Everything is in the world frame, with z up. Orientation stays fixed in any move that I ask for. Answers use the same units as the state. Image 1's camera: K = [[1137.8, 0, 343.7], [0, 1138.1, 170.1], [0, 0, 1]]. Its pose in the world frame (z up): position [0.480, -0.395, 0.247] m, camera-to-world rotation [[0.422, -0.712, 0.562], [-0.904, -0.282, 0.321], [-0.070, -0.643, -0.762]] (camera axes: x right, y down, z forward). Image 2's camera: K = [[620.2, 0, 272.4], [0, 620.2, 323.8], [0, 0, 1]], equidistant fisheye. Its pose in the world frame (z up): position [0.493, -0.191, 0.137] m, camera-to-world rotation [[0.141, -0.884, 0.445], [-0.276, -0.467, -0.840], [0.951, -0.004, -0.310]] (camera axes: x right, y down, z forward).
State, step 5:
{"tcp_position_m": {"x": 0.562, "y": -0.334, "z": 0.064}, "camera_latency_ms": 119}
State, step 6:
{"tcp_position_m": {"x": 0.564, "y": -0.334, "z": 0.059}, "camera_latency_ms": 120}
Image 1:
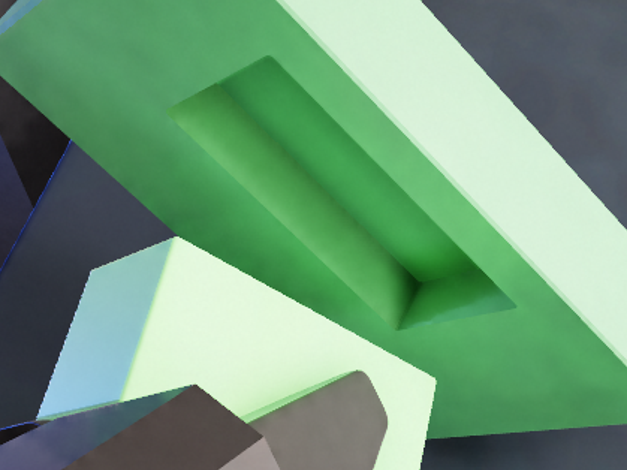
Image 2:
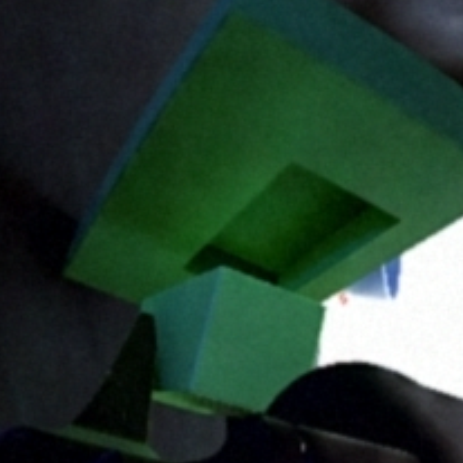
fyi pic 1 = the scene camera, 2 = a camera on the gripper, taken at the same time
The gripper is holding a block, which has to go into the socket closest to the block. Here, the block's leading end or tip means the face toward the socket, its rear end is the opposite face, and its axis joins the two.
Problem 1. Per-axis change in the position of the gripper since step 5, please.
{"x": 0.002, "y": 0.000, "z": -0.005}

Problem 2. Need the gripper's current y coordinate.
-0.334

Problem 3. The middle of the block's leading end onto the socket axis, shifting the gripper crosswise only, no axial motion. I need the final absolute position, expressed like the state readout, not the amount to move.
{"x": 0.564, "y": -0.339, "z": 0.071}
